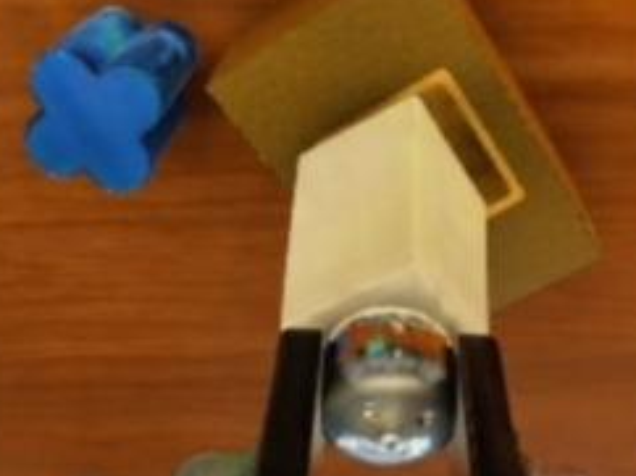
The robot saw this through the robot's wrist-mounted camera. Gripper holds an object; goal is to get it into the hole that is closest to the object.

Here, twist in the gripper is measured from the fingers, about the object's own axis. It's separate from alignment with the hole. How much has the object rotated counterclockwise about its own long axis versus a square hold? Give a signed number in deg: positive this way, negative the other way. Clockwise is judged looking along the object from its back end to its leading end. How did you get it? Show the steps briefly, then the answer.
Across its leading end, its midline runs from [336, 208] to [453, 149]
Square in the fingers, that would run from [326, 176] to [461, 183]
So it's rolled about 34° counterclockwise
Final answer: 34

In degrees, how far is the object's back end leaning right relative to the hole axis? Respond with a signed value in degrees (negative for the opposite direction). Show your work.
Leading end at [393, 179]
50 mm back along its center line: [390, 321]
If it were straight, that would be at [391, 307]
The difference has a component of 1.1 px left
At about 5.51 px/mm, that's 1.1 / 5.51 = 0.2 mm
Its back end leans asin(0.2 / 50) = 0° that way
Final answer: 0

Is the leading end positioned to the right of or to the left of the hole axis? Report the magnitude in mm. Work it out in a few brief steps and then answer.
Leading end at [393, 179], hole at [421, 171]
Gap along the axis ≈ 11.6 mm
Pushed straight in, it lands at [394, 158]
Its miss has a component of 27.2 px left
Scale that way ≈ 4.04 px/mm
Offset = 27.2 / 4.04 = 6.7 mm
Final answer: Left, 6.7 mm

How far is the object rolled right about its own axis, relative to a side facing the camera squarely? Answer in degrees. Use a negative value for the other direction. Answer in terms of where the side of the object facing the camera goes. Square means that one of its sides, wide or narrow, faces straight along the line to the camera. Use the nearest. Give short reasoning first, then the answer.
Across its leading end, its midline runs from [336, 208] to [453, 149]
Square to the camera, that would run from [326, 178] to [461, 181]
So it's rolled about 32° left
Final answer: -32

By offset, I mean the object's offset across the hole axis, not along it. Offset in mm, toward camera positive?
3.7 mm

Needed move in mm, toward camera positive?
-3.7 mm

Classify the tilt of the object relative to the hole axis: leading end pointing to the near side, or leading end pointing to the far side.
Near side

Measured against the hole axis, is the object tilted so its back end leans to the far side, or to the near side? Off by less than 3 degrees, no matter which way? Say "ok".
Far side

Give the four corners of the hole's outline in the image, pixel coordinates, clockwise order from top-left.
[325, 148], [441, 80], [514, 194], [403, 252]

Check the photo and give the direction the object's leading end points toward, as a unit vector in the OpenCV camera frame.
[-0.02, -0.61, 0.79]

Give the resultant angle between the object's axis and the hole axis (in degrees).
4 degrees
